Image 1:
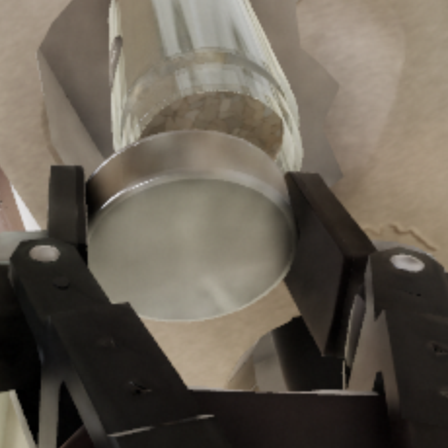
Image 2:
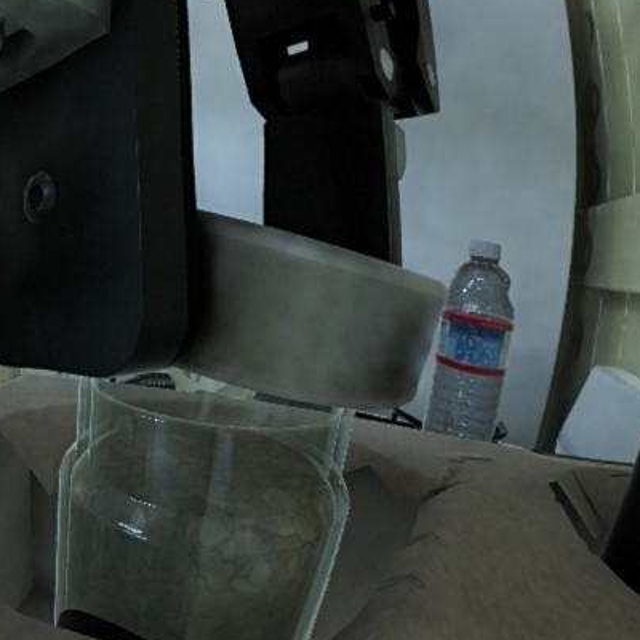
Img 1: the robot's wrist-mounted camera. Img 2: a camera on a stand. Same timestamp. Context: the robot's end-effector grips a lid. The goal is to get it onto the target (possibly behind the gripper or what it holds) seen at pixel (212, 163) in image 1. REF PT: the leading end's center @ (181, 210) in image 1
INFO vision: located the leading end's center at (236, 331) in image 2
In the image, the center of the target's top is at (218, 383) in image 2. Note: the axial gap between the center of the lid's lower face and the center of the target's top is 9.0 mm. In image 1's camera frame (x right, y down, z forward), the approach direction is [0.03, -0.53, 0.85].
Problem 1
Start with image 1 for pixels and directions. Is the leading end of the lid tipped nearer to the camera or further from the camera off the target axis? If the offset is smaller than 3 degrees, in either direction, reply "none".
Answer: nearer

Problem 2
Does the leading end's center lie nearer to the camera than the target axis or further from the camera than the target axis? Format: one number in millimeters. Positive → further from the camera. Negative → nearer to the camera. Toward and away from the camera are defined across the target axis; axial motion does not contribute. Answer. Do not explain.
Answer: 4

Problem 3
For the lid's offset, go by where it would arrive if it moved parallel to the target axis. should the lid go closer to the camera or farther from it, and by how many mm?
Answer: closer to the camera, 4 mm

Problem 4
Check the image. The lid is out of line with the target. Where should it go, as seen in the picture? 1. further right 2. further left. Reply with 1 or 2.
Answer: 1
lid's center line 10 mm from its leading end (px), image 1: (187, 244)
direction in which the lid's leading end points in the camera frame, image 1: [-0.01, -0.66, 0.76]
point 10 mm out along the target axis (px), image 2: (226, 312)
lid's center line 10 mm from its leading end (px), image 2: (256, 249)
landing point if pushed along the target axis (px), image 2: (227, 403)
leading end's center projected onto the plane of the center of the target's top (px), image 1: (177, 188)

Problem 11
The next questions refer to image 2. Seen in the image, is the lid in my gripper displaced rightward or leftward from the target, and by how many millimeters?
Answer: Rightward, 1 mm

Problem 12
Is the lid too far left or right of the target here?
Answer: right
